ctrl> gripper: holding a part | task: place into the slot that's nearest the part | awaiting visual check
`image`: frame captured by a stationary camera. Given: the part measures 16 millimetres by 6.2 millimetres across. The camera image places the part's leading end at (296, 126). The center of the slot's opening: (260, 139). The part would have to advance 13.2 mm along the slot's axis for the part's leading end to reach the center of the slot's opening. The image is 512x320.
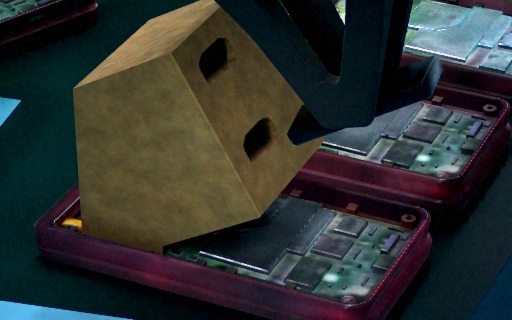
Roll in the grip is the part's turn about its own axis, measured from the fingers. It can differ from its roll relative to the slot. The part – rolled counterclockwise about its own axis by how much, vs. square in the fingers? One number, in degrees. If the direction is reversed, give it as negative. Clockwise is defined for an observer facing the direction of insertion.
7
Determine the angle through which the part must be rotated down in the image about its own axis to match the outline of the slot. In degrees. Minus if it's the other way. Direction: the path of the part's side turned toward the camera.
-7
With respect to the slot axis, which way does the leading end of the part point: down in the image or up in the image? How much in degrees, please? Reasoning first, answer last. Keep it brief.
Leading end at (296, 126)
30 mm back along its center line: (385, 93)
If it were straight, that would be at (383, 98)
The difference has a component of 4.1 px up in the image
At about 3.66 px/mm, that's 4.1 / 3.66 = 1.1 mm
Its rear end leans asin(1.1 / 30) = 2° that way, so its leading end points down in the image
Answer: 2 degrees down
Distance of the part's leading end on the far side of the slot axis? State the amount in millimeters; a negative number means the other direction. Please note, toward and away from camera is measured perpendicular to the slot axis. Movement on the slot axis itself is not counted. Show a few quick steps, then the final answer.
Leading end at (296, 126), slot at (260, 139)
Gap along the axis ≈ 13.2 mm
Pushed straight in, it lands at (259, 138)
Its miss has a component of 0.5 px closer to the camera
Scale that way ≈ 2.0 px/mm
Offset = 0.5 / 2.0 = 0.2 mm
Answer: -0.2
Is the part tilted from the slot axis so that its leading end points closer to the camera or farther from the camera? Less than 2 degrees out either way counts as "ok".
closer
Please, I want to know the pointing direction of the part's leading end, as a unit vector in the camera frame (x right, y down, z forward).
[-0.80, 0.29, 0.52]
